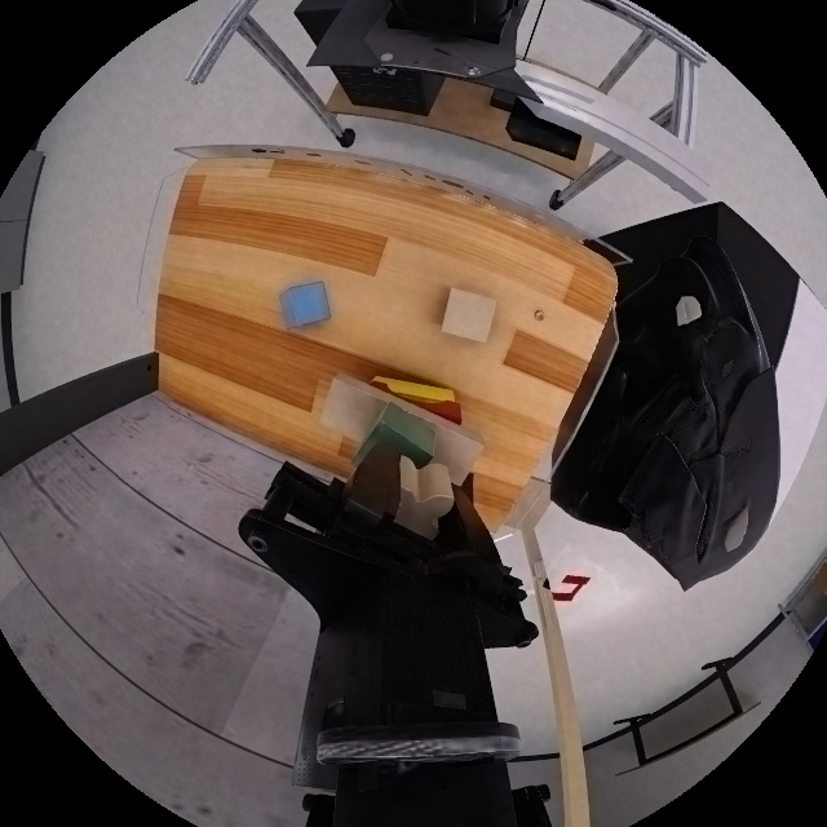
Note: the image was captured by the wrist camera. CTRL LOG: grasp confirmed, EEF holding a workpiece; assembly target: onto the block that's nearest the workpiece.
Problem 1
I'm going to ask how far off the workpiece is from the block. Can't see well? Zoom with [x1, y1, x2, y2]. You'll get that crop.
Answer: [340, 370, 560, 590]
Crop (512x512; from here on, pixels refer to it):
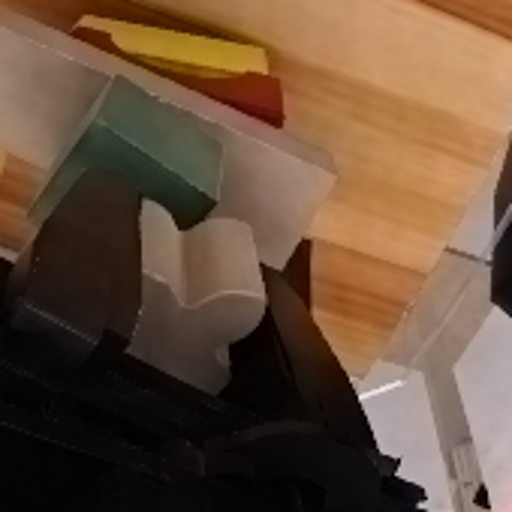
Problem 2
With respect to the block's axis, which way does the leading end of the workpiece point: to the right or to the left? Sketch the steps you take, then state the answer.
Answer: Leading end at (170, 261)
20 mm back along its center line: (172, 325)
If it were straight, that would be at (156, 325)
The difference has a component of 14.9 px to the right
At about 6.07 px/mm, that's 14.9 / 6.07 = 2.5 mm
Its rear end leans asin(2.5 / 20) = 7° that way, so its leading end points to the left
So: Left
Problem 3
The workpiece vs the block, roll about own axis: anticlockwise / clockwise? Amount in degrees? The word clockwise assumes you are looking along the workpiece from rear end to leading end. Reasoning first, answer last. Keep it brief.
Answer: Across its leading end, its midline runs from (106, 245) to (231, 275)
Matched to the block, that would run from (115, 229) to (222, 290)
So it's rolled about 18° anticlockwise
So: 18 degrees anticlockwise
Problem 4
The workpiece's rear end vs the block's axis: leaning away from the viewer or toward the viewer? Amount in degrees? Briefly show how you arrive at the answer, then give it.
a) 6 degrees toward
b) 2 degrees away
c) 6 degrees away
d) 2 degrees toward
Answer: If it were straight, the workpiece would be seen about 34° from end-on
It's seen about 32° from end-on
Its rear end leans 34 - 32 = 2° toward the viewer, so its leading end points away from the viewer
So: d
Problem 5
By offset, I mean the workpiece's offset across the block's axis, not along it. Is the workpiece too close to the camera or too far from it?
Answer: Too far
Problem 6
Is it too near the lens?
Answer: No
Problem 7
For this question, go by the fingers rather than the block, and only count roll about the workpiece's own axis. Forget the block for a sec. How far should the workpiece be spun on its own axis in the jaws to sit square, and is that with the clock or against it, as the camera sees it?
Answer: 18 degrees with the clock
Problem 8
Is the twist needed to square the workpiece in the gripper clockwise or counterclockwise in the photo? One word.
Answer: clockwise
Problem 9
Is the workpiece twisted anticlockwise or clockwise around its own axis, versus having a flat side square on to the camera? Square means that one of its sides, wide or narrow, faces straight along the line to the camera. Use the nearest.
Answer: Clockwise
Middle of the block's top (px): (118, 214)
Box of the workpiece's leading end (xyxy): [91, 189, 253, 324]
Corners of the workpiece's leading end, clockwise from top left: (124, 189), (253, 221), (211, 324), (91, 297)
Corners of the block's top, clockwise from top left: (95, 120), (220, 203), (138, 298), (21, 224)
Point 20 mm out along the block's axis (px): (98, 270)
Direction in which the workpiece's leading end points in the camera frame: [-0.02, -0.34, 0.94]
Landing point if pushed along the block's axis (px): (174, 238)
